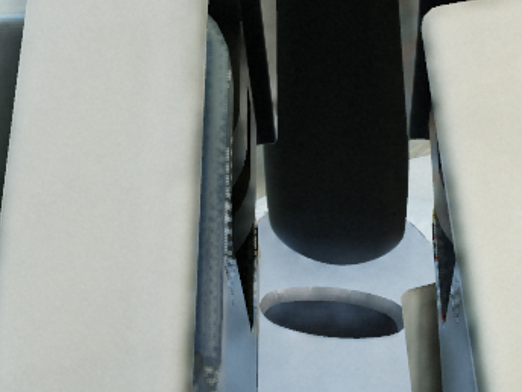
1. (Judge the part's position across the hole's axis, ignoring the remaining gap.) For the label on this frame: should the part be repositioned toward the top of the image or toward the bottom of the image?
Bottom
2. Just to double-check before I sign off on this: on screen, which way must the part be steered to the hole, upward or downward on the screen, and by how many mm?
Downward, 6.5 mm
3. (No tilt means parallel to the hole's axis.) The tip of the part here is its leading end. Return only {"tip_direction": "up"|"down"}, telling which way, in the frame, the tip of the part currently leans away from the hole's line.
{"tip_direction": "down"}
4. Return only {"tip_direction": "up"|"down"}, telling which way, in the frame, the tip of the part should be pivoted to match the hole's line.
{"tip_direction": "up"}
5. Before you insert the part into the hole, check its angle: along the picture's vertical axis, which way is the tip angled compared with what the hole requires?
Down
